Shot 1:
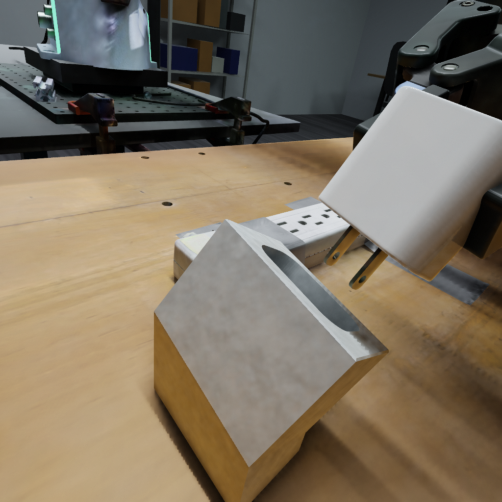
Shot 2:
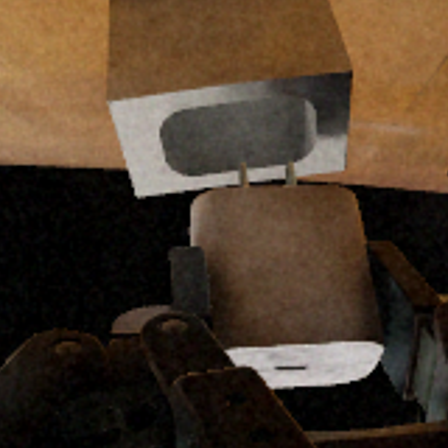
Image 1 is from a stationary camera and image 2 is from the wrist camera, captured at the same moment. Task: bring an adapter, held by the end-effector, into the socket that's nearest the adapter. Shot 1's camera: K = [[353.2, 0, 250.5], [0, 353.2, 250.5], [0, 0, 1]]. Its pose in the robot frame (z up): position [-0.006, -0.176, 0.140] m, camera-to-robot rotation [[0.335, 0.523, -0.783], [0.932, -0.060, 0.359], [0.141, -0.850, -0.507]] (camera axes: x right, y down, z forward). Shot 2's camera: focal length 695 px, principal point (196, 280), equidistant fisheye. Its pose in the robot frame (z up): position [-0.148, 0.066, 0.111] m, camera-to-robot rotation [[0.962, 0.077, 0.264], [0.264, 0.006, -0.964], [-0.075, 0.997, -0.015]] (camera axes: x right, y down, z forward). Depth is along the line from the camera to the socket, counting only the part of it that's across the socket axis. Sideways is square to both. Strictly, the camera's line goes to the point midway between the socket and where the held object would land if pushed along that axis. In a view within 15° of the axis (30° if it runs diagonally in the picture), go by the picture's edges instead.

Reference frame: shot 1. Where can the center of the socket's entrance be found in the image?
(309, 286)
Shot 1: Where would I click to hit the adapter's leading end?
(339, 275)
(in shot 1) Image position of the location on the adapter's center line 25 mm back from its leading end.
(389, 215)
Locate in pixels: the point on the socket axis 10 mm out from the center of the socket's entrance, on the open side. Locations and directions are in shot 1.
(328, 265)
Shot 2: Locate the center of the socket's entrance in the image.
(239, 137)
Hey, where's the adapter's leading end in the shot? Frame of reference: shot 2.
(265, 166)
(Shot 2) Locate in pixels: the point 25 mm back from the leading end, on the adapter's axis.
(276, 245)
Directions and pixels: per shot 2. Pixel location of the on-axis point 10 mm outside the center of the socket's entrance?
(243, 165)
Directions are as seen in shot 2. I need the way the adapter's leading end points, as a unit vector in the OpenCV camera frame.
[-0.05, -0.88, 0.47]
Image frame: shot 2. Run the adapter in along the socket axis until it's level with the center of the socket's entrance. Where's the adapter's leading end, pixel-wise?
(260, 138)
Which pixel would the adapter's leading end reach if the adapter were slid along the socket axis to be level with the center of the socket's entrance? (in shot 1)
(319, 297)
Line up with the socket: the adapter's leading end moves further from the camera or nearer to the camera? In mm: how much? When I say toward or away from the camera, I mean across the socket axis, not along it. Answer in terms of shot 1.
3 mm further
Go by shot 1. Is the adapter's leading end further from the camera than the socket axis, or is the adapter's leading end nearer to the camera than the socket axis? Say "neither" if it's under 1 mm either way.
nearer
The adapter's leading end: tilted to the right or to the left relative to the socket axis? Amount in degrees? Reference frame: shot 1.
3° right
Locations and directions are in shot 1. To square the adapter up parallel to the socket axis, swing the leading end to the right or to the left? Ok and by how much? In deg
3° left
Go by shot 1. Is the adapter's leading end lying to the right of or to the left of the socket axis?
right
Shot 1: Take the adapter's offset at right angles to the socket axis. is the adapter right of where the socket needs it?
yes
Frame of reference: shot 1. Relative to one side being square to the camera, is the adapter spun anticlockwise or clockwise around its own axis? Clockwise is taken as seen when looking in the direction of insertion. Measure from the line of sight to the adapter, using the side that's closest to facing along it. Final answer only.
clockwise
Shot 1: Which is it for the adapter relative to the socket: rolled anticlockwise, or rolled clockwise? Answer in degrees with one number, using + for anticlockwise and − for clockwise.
-8
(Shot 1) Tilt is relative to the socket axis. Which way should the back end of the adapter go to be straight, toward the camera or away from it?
Away from the camera, by 3°.
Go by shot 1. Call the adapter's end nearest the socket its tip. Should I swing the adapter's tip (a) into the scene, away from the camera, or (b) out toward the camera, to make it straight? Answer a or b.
b
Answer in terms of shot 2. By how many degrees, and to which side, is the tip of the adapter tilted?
2° to the right
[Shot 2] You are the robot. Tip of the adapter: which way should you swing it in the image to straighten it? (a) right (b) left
b
